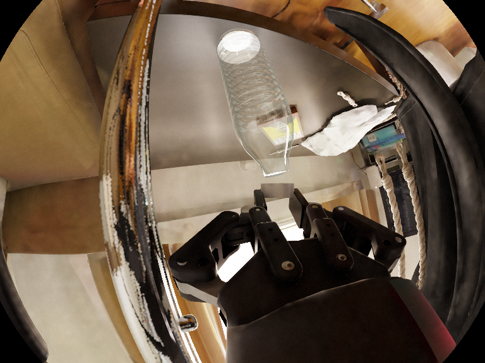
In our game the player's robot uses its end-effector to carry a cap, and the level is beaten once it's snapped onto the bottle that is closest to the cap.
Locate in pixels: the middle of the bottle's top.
(277, 173)
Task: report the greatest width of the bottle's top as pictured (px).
27 px
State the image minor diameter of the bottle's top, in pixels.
5 px
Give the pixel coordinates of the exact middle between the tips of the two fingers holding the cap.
(275, 198)
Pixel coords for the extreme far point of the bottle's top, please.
(277, 175)
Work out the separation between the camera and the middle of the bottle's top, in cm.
17.3 cm
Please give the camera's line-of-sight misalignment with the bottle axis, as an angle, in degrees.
80°
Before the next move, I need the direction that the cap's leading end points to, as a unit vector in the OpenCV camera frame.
[0.00, -1.00, 0.04]
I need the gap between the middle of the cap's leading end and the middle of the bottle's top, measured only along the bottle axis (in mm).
10.0 mm
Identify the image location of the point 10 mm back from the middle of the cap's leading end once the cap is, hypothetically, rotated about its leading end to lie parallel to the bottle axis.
(280, 194)
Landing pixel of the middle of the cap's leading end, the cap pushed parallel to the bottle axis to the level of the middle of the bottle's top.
(274, 172)
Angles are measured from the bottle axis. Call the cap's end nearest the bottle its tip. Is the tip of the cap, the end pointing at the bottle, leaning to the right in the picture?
Yes
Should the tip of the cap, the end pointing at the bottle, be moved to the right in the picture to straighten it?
No
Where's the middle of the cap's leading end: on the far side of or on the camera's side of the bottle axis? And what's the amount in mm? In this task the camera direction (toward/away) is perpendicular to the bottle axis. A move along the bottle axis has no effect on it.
Hard to tell from this view: probably between 22.0 mm to the camera's side and 0.0 mm. A closer look or another angle would help.
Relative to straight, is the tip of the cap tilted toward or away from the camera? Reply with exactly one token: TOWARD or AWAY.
TOWARD
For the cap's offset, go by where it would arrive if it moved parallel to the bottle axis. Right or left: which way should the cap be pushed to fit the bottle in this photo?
It should be pushed to the right.
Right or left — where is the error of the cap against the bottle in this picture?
Left
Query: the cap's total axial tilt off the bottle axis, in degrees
15°
